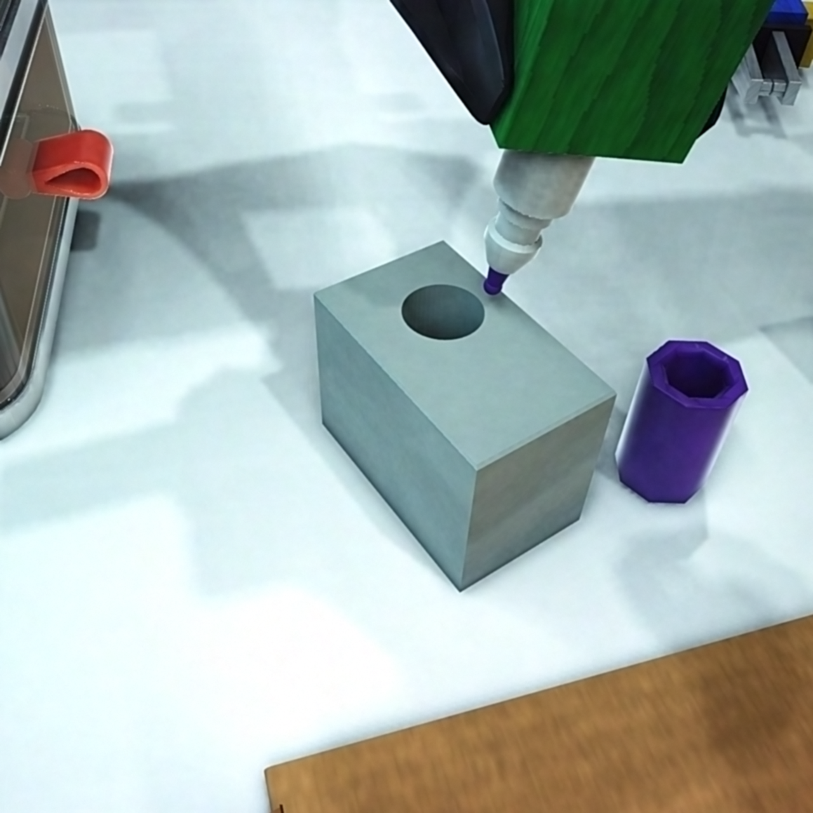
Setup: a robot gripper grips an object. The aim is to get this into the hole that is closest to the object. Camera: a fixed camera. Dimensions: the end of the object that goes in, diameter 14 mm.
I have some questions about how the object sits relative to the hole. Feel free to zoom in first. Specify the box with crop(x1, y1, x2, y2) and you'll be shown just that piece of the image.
crop(260, 40, 640, 420)
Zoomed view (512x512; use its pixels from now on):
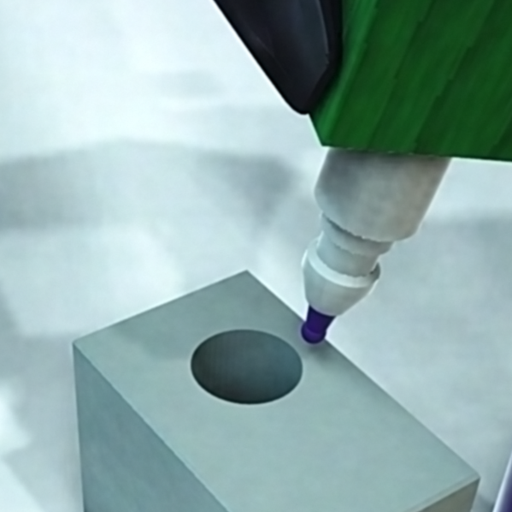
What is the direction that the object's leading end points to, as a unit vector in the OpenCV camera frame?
[-0.23, 0.61, 0.76]
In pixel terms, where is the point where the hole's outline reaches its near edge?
(241, 404)
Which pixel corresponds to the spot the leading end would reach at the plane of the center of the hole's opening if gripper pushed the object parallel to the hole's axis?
(307, 357)
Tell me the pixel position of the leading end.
(310, 340)
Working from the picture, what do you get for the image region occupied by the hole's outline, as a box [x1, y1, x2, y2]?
[190, 329, 302, 404]
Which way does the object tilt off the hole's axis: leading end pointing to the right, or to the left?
left
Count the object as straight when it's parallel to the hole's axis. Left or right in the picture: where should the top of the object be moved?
Left
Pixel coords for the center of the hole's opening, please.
(246, 365)
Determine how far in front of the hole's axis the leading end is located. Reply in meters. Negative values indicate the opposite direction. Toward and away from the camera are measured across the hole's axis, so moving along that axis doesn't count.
-0.003
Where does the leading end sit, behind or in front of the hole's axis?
behind
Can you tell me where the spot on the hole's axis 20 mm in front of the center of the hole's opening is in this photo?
(255, 246)
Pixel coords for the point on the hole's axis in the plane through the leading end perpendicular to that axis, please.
(248, 348)
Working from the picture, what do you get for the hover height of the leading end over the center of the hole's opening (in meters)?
0.003
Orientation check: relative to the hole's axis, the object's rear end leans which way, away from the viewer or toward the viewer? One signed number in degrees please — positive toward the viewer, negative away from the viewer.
2
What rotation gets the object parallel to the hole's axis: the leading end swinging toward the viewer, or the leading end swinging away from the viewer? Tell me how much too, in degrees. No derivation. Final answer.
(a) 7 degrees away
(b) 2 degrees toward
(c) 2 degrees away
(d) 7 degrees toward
b
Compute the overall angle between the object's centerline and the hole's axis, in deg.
12
